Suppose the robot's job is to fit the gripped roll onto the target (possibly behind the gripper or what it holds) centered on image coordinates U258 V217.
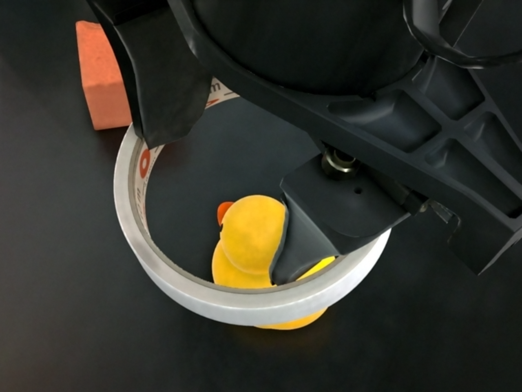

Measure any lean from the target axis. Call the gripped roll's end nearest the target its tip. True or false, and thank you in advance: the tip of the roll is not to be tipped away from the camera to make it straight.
True
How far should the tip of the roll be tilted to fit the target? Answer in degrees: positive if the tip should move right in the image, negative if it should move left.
-5°
